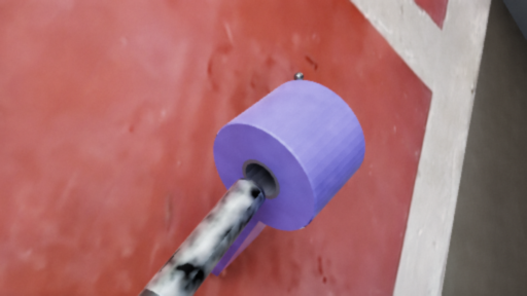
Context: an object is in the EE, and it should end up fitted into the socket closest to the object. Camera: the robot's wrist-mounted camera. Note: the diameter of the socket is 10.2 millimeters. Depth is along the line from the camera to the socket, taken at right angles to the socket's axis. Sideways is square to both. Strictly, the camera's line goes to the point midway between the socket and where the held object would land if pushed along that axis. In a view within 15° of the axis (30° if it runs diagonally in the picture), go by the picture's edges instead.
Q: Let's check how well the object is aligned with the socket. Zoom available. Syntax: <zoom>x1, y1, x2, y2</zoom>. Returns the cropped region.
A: <zoom>160, 130, 300, 270</zoom>
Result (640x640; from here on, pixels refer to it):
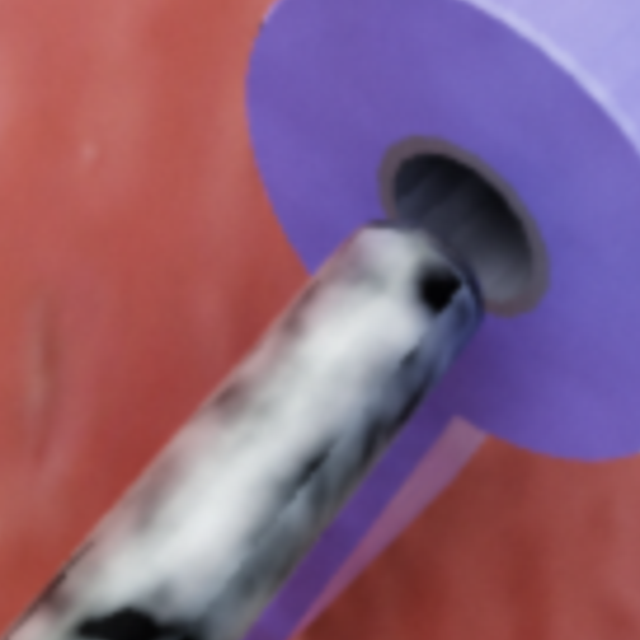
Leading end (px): [425, 269]
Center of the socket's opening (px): [461, 227]
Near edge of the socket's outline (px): [501, 192]
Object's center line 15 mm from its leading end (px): [276, 451]
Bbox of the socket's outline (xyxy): [393, 153, 532, 300]
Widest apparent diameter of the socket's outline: 179 px
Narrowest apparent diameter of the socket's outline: 102 px
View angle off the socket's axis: 55°
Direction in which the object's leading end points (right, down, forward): [0.51, -0.59, 0.62]
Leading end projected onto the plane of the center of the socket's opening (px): [455, 242]
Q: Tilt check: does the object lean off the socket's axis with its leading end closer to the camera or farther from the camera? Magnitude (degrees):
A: 1° farther
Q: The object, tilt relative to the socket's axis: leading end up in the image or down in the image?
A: Up
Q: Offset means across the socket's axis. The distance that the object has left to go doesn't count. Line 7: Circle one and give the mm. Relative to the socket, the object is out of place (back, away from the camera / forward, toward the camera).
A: Back, away from the camera, 1.5 mm
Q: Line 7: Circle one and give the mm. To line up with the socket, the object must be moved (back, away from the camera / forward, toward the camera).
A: Forward, toward the camera, 1.5 mm
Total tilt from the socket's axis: 8°
